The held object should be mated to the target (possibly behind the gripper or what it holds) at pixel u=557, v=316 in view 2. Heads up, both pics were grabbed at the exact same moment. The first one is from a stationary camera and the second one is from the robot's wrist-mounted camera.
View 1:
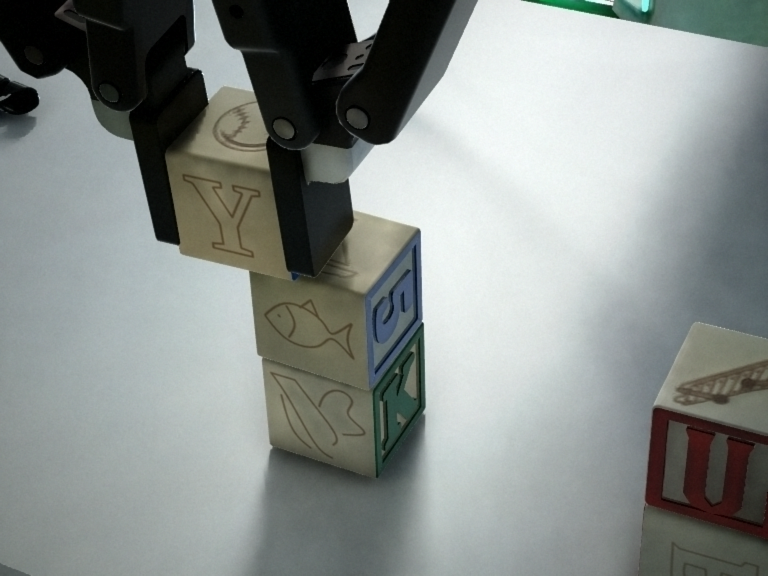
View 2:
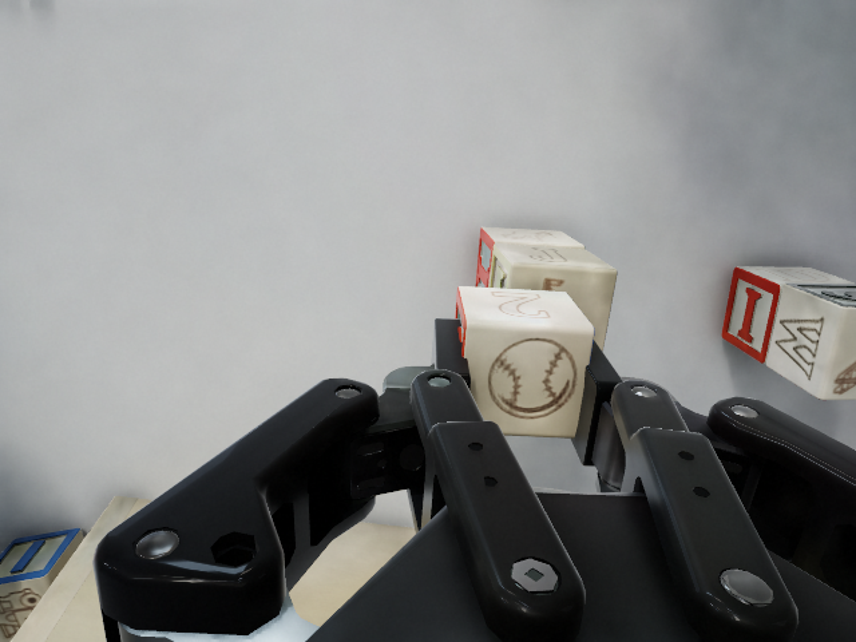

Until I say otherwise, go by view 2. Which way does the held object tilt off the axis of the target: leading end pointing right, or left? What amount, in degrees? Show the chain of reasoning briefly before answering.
Leading end at (506, 337)
30 mm back along its center line: (523, 383)
If it were straight, that would be at (530, 380)
The difference has a component of 6.3 px left
At about 4.15 px/mm, that's 6.3 / 4.15 = 1.5 mm
Its tail end leans asin(1.5 / 30) = 3° that way, so its leading end points right
So: 3 degrees right
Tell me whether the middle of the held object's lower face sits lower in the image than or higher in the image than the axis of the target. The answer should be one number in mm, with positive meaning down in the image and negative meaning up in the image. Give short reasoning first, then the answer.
Leading end at (506, 337), target at (557, 316)
Gap along the axis ≈ 2.5 mm
Pushed straight on, it lands at (504, 334)
Its miss has a component of 16.9 px down in the image
Scale that way ≈ 3.3 px/mm
Offset = 16.9 / 3.3 = 5.1 mm
So: +5.1
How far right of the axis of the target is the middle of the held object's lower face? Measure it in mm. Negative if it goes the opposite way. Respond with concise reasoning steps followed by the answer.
Leading end at (506, 337), target at (557, 316)
Gap along the axis ≈ 2.5 mm
Pushed straight on, it lands at (504, 334)
Its miss has a component of 52.2 px left
Scale that way ≈ 3.43 px/mm
Offset = 52.2 / 3.43 = 15.2 mm
So: -15.2
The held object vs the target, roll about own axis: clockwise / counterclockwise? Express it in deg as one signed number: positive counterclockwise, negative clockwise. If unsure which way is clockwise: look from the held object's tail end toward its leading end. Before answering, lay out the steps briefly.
Across its leading end, its midline runs from (453, 335) to (559, 340)
Matched to the target, that would run from (453, 333) to (558, 341)
So it's rolled about 1° counterclockwise
So: +1
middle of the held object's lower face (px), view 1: (266, 234)
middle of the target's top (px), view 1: (335, 243)
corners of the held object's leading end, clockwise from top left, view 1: (241, 187), (352, 211), (293, 284), (179, 257)
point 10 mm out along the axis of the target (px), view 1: (333, 208)
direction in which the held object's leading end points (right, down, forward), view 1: [0.09, 0.78, 0.62]
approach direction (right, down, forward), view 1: [0.03, 0.79, 0.62]
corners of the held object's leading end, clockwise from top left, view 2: (457, 284), (566, 290), (552, 387), (449, 382)
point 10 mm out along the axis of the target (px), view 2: (567, 328)
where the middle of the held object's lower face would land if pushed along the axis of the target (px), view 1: (267, 242)
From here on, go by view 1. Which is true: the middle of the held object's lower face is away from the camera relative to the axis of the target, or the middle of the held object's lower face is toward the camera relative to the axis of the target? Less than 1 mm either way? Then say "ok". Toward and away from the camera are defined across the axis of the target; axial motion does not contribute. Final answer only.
away
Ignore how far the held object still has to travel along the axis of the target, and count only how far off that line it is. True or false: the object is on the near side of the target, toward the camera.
False
